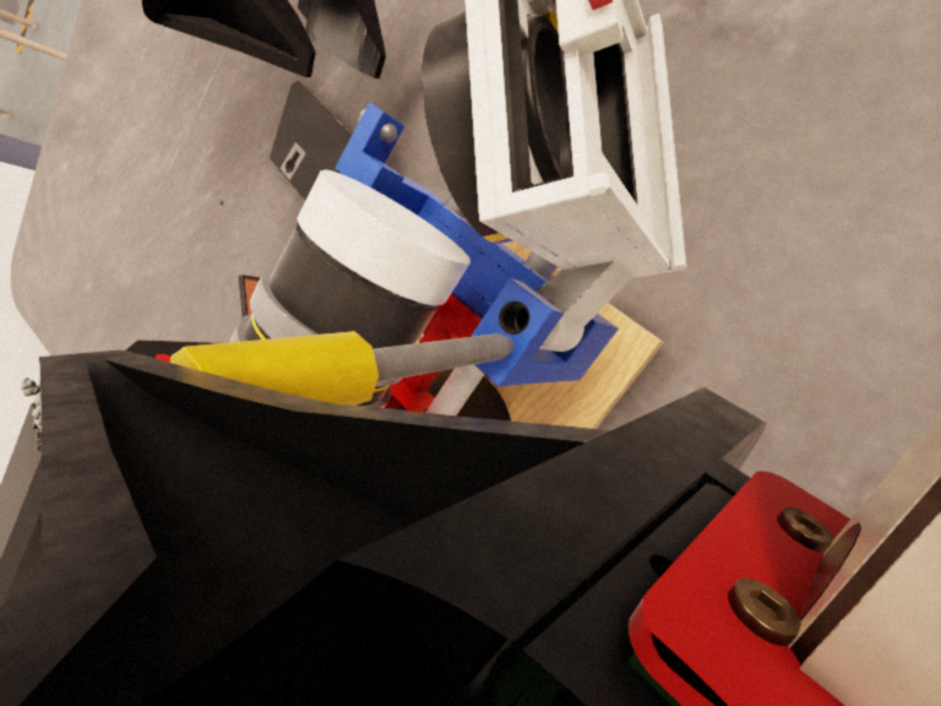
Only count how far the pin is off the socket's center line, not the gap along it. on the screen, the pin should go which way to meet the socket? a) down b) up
b
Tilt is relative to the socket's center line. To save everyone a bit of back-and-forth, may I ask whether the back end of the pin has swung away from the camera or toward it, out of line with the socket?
Away
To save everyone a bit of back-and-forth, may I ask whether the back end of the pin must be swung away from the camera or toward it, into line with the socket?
Toward
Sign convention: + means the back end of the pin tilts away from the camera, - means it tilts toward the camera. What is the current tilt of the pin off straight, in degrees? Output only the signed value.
+10.6
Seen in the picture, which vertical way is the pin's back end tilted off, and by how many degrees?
Down, 8.3°
